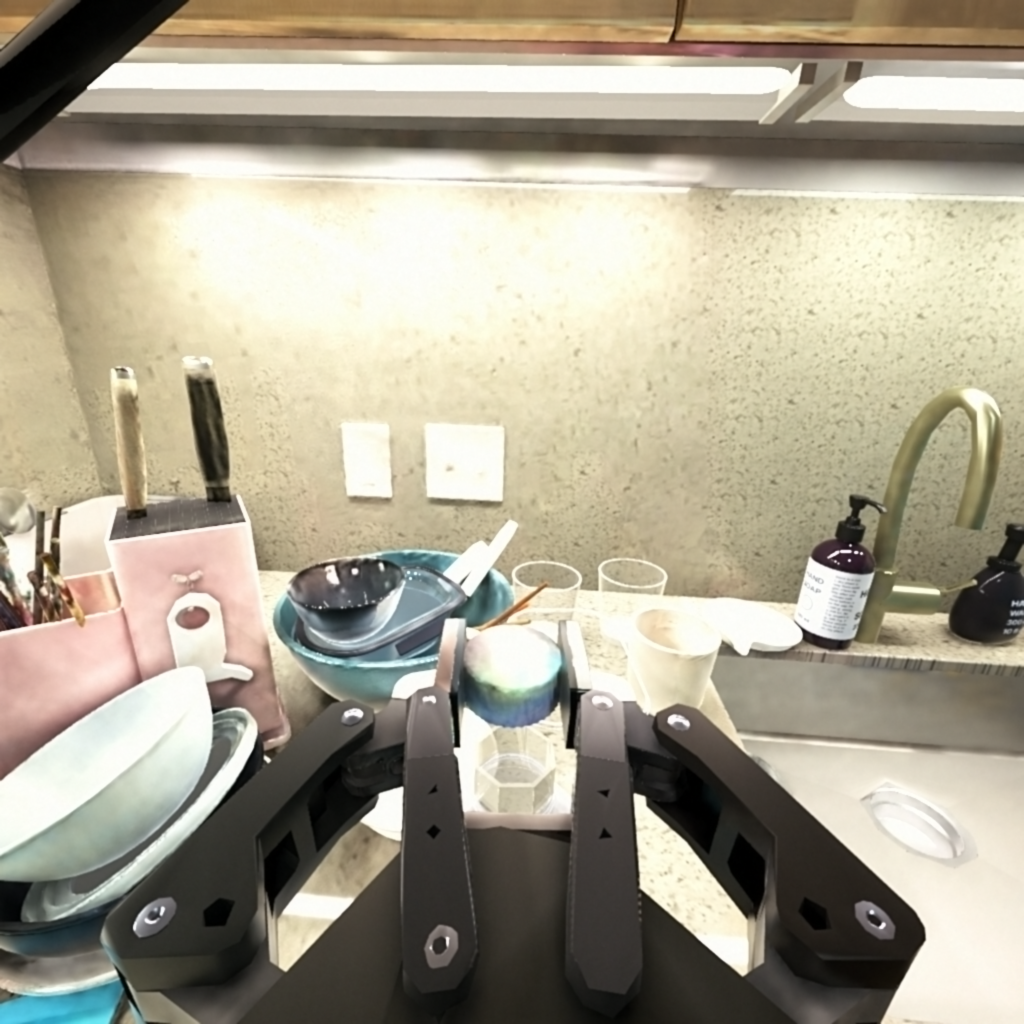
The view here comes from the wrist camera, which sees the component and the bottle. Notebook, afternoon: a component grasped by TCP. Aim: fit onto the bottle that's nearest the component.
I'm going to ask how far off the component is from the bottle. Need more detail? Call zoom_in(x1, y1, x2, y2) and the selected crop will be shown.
zoom_in(420, 620, 620, 820)
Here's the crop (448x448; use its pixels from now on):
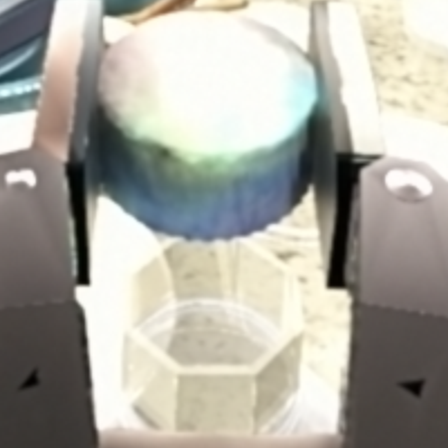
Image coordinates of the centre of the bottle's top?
[211, 298]
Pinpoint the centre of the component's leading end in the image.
[205, 155]
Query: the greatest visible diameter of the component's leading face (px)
222
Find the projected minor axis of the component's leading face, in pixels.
161
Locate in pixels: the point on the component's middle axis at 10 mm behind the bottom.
[207, 103]
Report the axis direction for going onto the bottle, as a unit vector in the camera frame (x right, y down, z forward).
[-0.04, 0.95, 0.32]
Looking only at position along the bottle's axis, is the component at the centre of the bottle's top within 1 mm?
No
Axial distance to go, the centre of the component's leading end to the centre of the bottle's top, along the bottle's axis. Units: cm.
1.84 cm
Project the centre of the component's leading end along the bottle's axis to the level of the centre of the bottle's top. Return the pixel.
[200, 251]
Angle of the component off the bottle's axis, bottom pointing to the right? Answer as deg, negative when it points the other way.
0
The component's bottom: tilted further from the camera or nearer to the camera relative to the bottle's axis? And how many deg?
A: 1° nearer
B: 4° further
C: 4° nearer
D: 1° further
B
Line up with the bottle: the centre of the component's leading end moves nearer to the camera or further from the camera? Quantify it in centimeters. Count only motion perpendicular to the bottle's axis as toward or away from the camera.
0.92 cm nearer
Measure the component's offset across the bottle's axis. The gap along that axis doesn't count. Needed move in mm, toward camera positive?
9.2 mm
